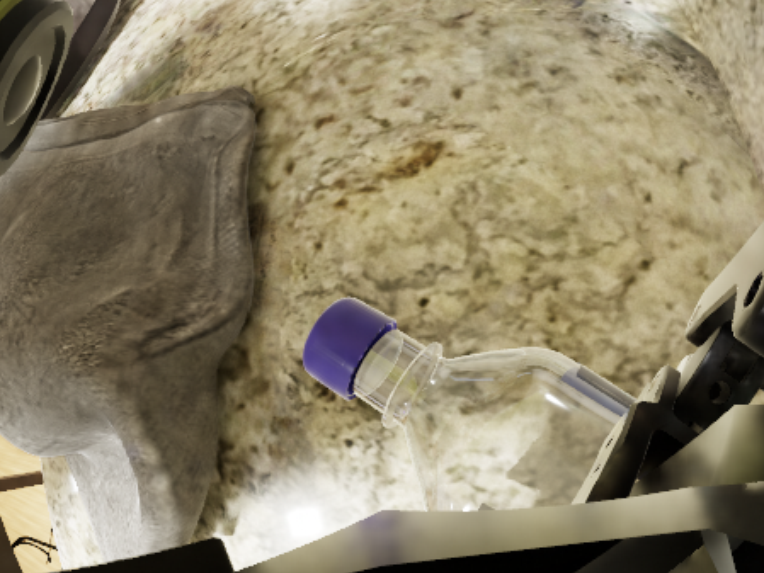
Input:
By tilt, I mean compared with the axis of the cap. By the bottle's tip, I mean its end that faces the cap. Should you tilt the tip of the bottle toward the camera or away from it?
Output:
toward
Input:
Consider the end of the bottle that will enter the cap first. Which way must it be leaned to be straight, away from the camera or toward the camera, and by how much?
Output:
Toward the camera, 7°
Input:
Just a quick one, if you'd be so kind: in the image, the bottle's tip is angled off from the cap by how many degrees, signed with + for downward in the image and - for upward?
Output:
-2°
